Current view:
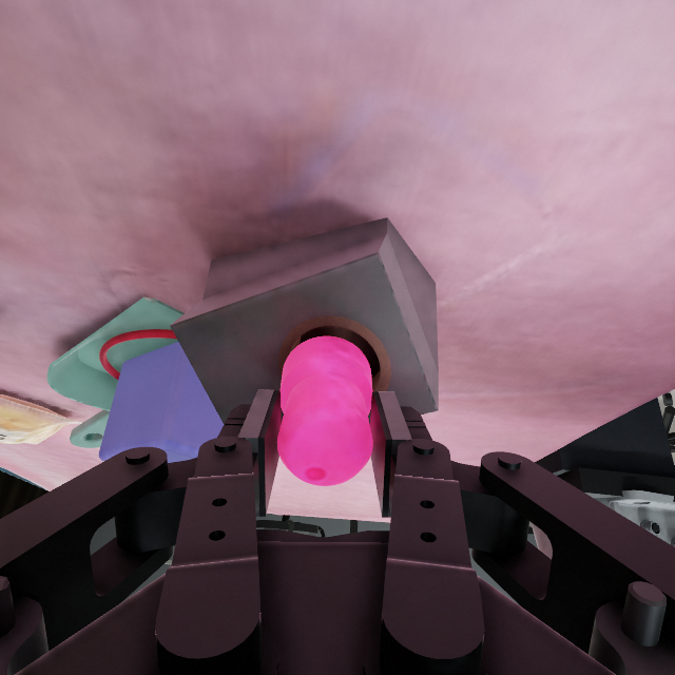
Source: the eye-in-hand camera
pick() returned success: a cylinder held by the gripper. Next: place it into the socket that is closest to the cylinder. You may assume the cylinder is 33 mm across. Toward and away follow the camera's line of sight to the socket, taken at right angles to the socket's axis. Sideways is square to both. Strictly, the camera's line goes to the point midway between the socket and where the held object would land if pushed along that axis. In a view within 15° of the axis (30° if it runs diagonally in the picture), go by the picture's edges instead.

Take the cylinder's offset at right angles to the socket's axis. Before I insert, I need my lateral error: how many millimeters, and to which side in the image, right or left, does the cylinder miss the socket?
1.6 mm, left
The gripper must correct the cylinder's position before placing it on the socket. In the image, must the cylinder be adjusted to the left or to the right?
To the right
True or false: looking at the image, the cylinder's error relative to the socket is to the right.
False
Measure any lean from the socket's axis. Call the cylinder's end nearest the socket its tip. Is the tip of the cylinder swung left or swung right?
It's swung left.
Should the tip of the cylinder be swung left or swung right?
It should be swung right.
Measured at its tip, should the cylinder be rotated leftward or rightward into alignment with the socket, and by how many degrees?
Rightward, 10.4°
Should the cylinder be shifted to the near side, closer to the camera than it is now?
Yes
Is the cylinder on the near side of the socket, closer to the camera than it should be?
No
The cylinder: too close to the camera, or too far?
Too far
